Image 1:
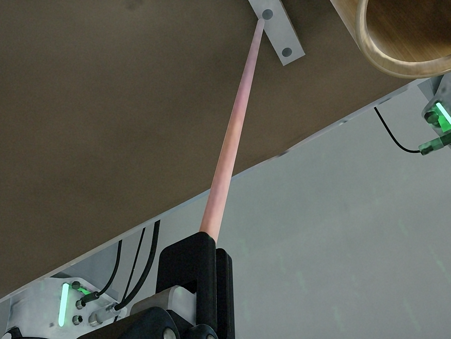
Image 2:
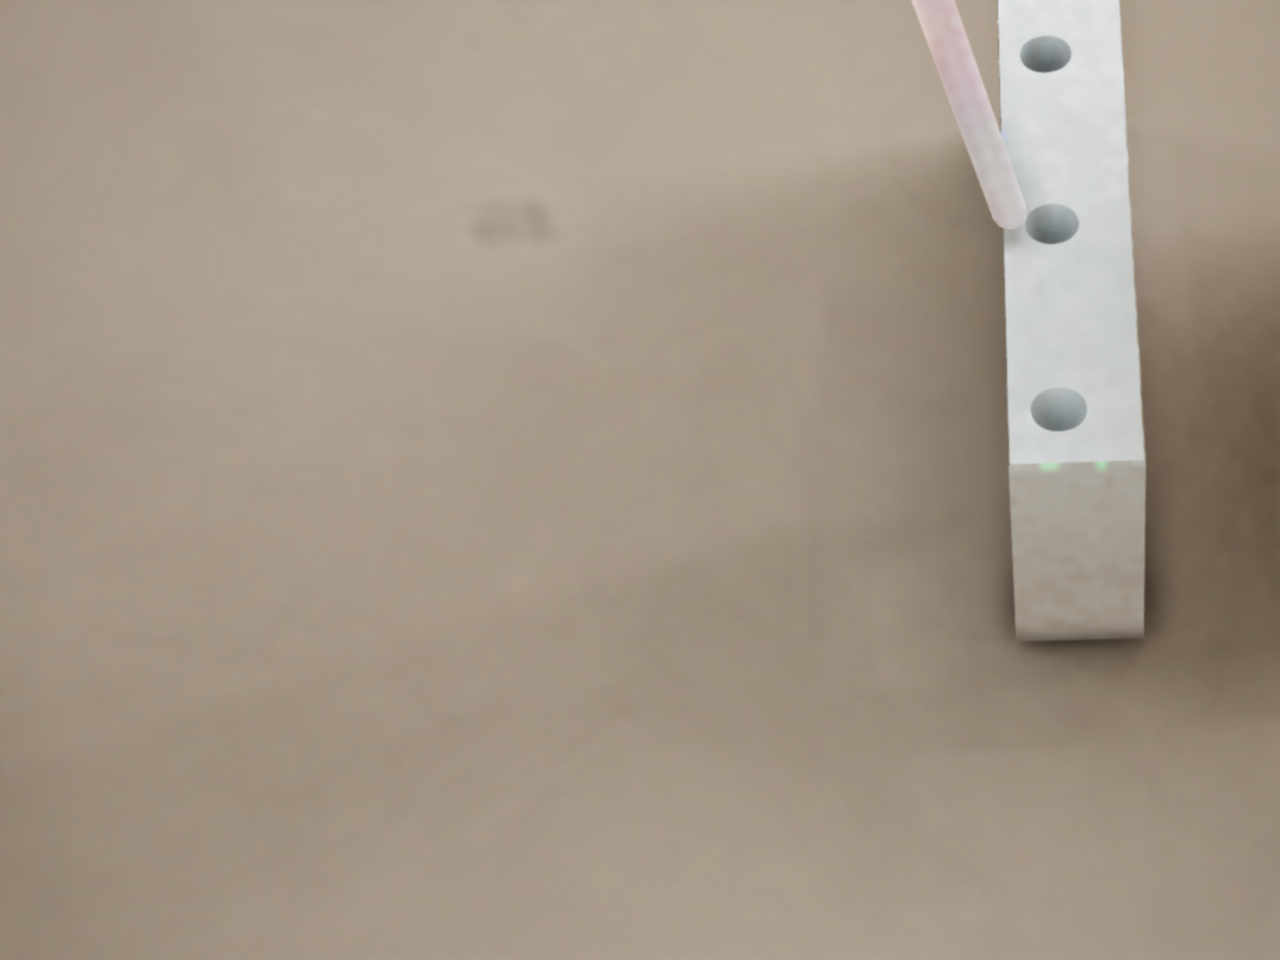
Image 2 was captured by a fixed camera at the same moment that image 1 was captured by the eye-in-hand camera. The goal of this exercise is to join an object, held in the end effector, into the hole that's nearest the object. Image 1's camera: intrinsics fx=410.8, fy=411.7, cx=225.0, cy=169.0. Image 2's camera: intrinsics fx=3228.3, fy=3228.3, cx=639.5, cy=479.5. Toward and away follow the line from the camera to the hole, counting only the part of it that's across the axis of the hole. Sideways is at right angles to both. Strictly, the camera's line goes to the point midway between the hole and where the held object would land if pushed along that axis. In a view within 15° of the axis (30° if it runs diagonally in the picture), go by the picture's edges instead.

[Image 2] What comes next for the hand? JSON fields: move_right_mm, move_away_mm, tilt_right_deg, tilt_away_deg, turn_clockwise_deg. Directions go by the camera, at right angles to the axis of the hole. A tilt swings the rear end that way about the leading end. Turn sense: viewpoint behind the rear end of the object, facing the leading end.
{"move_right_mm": 5.4, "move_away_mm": 1.0, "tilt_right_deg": 13, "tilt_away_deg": -6, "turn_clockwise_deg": 0}
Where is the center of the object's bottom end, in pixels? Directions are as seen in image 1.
[261, 20]
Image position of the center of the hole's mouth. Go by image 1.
[267, 14]
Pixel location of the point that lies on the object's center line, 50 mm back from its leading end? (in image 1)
[251, 59]
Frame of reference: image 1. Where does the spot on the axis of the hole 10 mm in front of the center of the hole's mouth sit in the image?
[269, 21]
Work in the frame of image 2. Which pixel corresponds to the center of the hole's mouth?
[1051, 223]
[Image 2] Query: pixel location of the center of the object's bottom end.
[1012, 222]
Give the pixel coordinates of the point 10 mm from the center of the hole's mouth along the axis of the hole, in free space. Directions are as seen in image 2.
[1050, 175]
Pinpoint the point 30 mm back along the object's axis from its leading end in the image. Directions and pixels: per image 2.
[955, 62]
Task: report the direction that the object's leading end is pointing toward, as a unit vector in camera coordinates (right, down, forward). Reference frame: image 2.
[0.33, 0.66, 0.68]
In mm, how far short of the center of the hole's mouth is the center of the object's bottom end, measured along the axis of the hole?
2 mm
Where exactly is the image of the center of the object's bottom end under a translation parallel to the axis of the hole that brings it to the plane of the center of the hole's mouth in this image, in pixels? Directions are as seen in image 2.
[1013, 230]
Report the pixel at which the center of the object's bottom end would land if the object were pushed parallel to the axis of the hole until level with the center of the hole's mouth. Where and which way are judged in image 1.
[261, 19]
